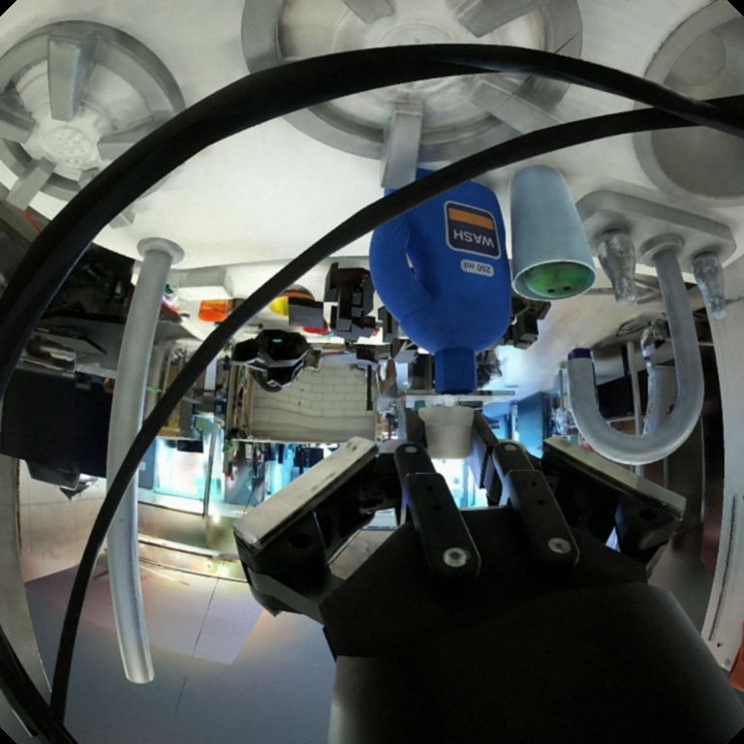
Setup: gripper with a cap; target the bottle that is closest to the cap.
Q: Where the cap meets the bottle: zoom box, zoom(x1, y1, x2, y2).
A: zoom(380, 340, 510, 470)
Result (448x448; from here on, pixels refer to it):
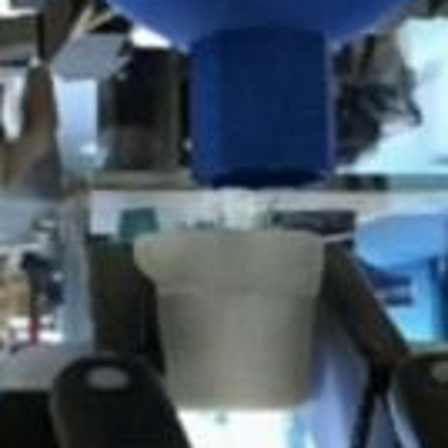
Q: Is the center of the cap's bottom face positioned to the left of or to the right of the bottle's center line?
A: Left
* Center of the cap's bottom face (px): (228, 237)
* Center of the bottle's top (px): (264, 179)
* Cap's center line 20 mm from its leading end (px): (226, 387)
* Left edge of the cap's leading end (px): (134, 237)
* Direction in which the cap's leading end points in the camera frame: [0.03, -0.98, 0.20]
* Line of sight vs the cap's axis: 84 deg
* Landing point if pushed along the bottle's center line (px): (227, 179)
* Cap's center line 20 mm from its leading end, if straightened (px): (227, 387)
